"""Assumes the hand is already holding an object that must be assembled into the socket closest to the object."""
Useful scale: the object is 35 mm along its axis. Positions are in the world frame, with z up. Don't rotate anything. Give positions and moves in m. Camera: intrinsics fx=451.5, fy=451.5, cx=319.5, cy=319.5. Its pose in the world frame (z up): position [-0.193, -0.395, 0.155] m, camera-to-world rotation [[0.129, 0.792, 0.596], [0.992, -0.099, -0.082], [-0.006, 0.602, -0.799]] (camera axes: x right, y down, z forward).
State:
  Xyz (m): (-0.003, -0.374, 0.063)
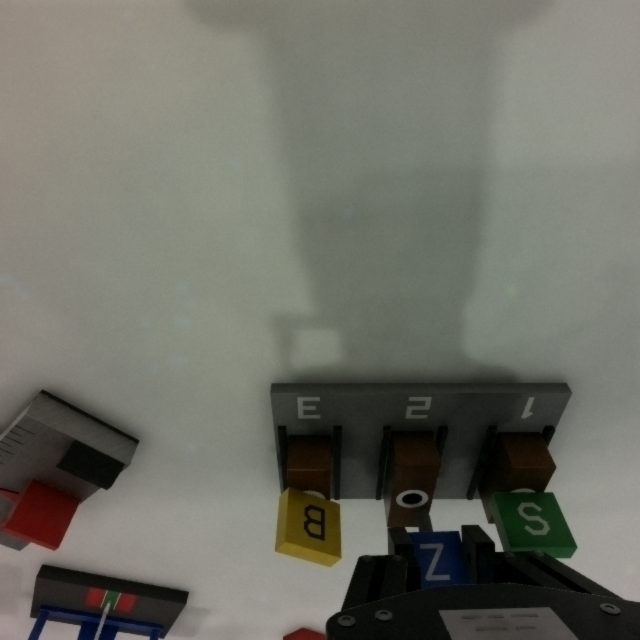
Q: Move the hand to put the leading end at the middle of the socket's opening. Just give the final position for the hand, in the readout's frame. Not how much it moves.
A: (-0.012, -0.378, 0.062)

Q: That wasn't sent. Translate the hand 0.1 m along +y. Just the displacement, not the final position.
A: (0.000, 0.100, 0.000)
